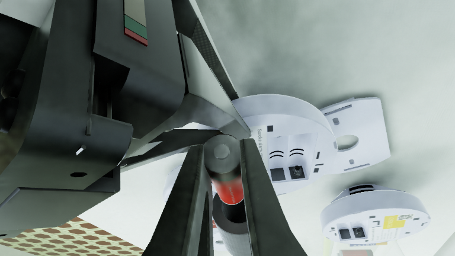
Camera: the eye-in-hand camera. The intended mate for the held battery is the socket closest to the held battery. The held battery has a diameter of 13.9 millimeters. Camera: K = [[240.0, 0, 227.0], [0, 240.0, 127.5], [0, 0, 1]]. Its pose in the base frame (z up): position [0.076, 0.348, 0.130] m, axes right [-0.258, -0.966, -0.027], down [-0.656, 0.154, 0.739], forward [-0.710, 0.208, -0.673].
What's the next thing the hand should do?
Tilt the held battery's back end 13.7 degrees away from the viewer, pivoting on its leading end. Shift the held battery 1.8 mm to the right and 4.5 mm toward the viewer. Then slide it straight in.

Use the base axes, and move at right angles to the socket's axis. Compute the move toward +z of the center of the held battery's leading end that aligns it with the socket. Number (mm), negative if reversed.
+4.0

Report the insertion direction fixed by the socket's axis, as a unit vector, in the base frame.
[-0.99, 0.13, 0.00]

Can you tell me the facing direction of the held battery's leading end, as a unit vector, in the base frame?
[-0.96, 0.17, -0.23]
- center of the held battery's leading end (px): (232, 190)
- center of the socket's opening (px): (238, 205)
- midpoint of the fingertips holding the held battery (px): (223, 149)
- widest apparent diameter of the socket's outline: 35 px
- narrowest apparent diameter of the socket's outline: 33 px
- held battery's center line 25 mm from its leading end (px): (227, 175)
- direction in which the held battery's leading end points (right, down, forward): [0.08, 0.48, 0.87]
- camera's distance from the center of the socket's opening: 13.1 cm
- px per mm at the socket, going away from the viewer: 1.8
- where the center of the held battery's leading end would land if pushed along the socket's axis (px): (233, 198)
